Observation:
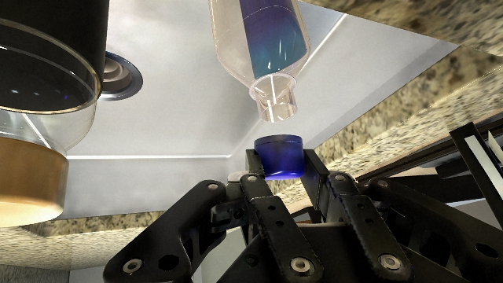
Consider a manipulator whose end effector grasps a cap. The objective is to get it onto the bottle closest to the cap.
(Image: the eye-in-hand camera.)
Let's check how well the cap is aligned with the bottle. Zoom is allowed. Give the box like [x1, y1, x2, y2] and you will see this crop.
[210, 60, 320, 170]
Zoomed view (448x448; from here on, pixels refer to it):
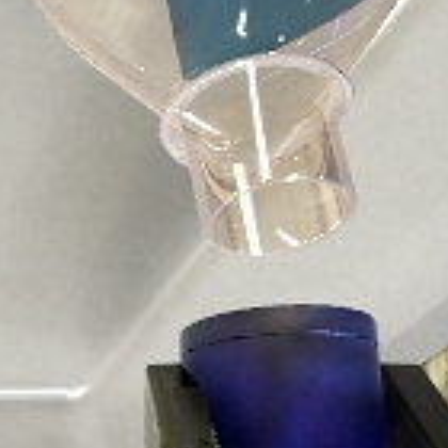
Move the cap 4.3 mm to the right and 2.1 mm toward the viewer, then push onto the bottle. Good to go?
Not yet. Swing the cap's back end 8 degrees to the right and 8 degrees toward the viewer, pivoting on its leading end. Then make that move, and slide it straight on.
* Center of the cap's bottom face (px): [277, 330]
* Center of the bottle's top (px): [279, 217]
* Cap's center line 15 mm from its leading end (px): [283, 425]
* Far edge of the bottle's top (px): [286, 252]
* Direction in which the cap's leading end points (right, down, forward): [-0.04, -0.97, 0.24]
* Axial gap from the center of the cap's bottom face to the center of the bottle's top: 18.0 mm
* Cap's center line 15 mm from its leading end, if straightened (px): [296, 420]
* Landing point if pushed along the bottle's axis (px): [255, 229]
